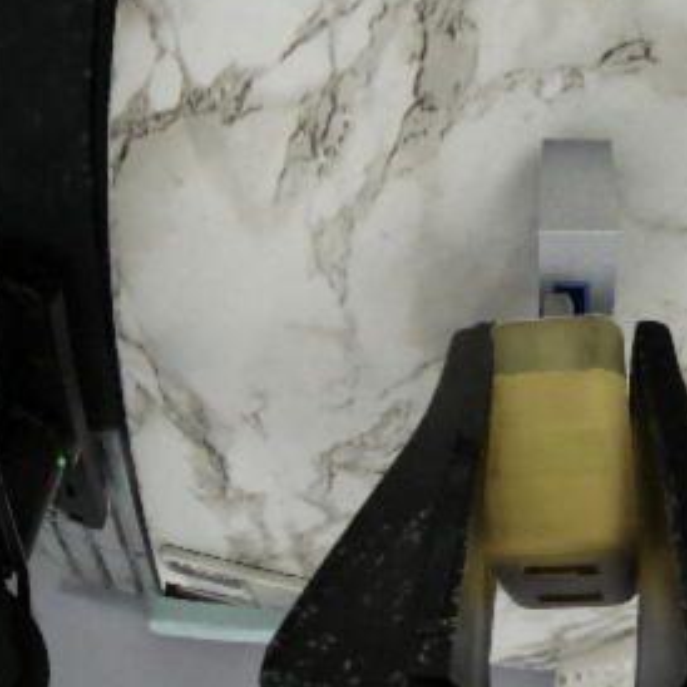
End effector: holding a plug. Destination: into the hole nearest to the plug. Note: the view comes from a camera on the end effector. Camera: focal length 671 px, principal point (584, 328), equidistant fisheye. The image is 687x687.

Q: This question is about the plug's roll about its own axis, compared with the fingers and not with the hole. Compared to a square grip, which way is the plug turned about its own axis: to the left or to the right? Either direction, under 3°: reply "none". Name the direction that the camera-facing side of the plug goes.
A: Left
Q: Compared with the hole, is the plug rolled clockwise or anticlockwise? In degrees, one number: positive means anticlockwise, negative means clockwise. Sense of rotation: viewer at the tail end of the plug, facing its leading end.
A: 7
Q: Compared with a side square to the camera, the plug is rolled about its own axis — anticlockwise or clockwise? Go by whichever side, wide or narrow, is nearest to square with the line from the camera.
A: Anticlockwise
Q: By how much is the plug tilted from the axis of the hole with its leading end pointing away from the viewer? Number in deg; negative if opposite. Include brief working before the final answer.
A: If it were straight, the plug would be seen about 45° from end-on
It's seen about 51° from end-on
Its tail end leans 51 - 45 = 6° away from the viewer, so its leading end points toward the viewer
Answer: -6
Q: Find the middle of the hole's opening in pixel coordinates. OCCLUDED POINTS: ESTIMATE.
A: (570, 309)
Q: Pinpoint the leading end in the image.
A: (561, 313)
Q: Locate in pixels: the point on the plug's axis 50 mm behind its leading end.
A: (564, 523)
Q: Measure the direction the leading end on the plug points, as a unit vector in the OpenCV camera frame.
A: [-0.03, -0.79, 0.61]
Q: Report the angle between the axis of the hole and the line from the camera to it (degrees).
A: 45°
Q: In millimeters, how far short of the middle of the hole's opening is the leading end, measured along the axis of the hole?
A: 1.1 mm
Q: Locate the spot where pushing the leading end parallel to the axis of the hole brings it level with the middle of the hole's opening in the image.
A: (561, 309)
